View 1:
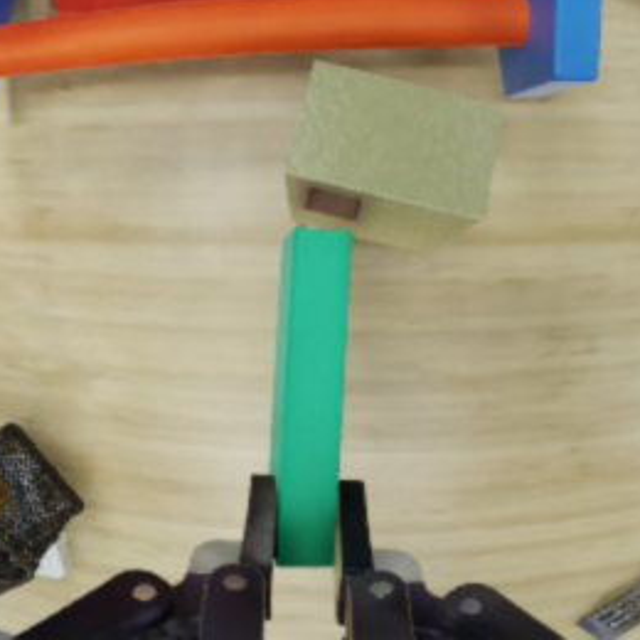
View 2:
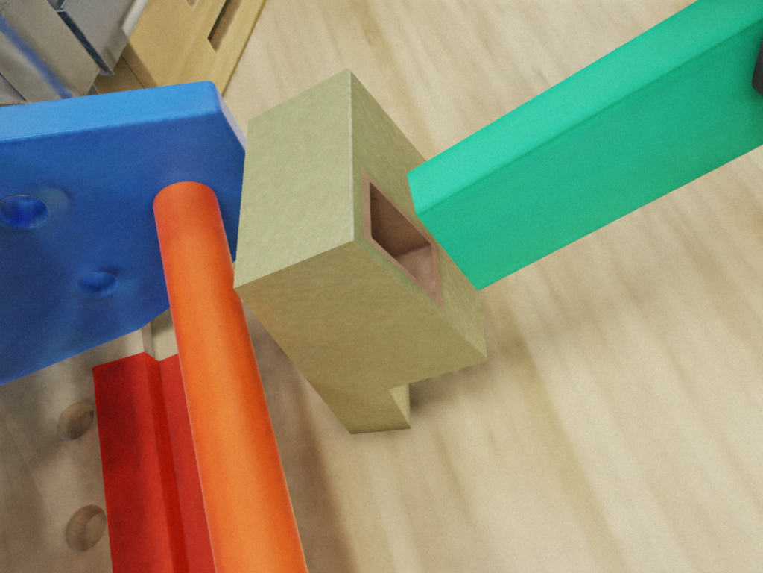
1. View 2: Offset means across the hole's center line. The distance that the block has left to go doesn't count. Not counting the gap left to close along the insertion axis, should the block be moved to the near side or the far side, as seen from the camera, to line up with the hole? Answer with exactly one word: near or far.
far
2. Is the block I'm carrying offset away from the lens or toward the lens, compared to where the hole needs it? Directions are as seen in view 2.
It's offset toward the lens.
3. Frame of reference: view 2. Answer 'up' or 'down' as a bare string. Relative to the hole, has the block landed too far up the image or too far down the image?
down
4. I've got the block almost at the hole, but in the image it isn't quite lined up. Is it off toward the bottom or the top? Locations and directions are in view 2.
bottom
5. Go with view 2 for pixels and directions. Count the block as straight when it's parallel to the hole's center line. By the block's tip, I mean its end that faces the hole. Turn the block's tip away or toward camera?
away
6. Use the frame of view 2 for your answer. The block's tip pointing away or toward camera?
toward
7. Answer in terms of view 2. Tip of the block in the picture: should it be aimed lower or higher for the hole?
higher
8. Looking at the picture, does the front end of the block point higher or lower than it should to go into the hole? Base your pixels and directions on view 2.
lower
